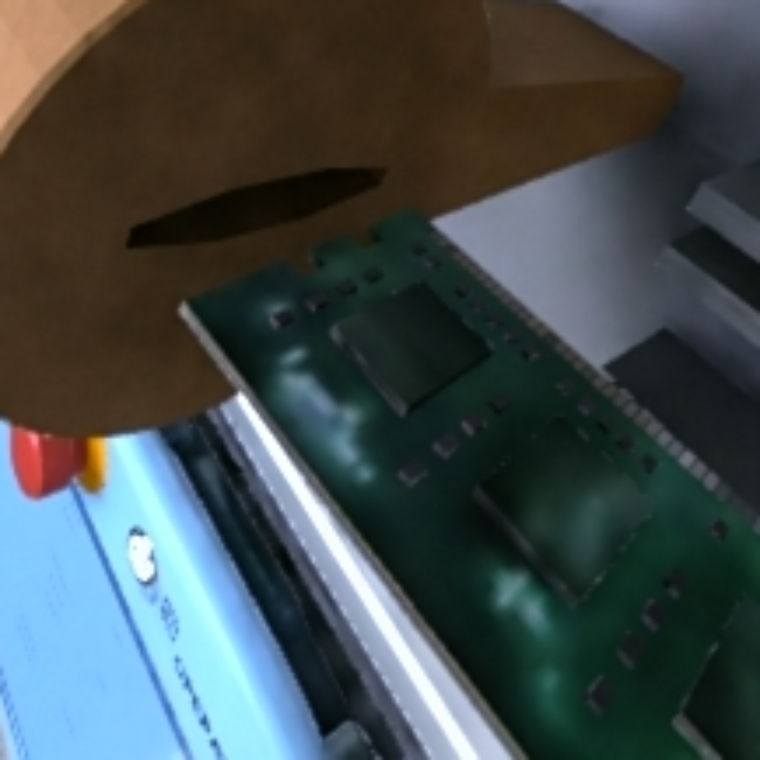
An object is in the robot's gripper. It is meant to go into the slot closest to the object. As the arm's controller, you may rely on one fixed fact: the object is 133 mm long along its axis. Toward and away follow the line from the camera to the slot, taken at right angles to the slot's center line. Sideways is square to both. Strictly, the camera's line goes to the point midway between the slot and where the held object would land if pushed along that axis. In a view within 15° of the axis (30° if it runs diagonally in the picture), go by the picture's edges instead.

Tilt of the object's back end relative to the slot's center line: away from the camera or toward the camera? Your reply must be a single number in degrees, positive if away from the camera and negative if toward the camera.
4
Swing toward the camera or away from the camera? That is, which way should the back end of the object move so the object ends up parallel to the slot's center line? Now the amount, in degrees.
toward, 4°
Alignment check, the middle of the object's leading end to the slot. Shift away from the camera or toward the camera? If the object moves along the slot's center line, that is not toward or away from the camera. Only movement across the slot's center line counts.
away
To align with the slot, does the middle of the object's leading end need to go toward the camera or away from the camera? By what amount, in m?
away, 0.0033 m
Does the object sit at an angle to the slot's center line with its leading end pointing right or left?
left
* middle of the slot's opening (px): (272, 204)
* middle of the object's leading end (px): (312, 251)
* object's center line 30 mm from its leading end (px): (593, 545)
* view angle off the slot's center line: 56°
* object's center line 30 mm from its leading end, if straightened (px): (575, 562)
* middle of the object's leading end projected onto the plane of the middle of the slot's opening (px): (260, 189)
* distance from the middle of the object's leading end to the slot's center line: 0.0033 m
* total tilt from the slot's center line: 5°
